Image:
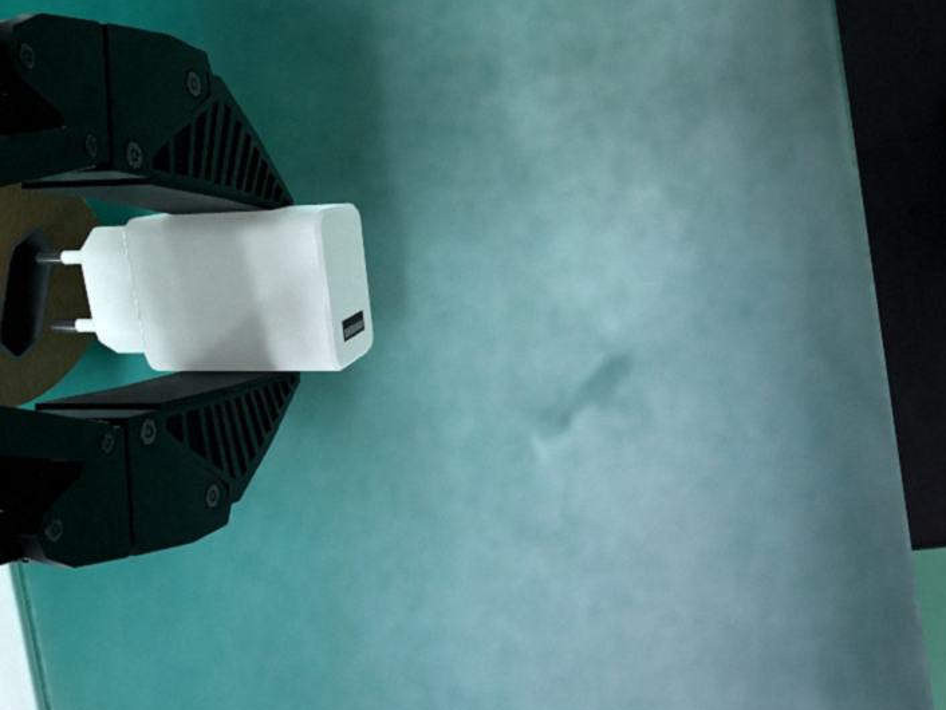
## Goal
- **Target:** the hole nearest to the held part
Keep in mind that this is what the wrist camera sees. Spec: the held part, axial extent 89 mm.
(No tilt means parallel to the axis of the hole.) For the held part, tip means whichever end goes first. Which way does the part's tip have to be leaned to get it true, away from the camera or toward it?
Toward
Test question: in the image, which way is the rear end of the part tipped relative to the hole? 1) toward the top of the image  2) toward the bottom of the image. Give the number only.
1
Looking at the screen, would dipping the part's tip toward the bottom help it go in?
No
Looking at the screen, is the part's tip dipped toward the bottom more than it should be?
Yes
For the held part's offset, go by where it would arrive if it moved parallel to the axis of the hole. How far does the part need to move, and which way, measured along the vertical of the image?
1.9 mm toward the bottom
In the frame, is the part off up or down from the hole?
up
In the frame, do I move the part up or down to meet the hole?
down
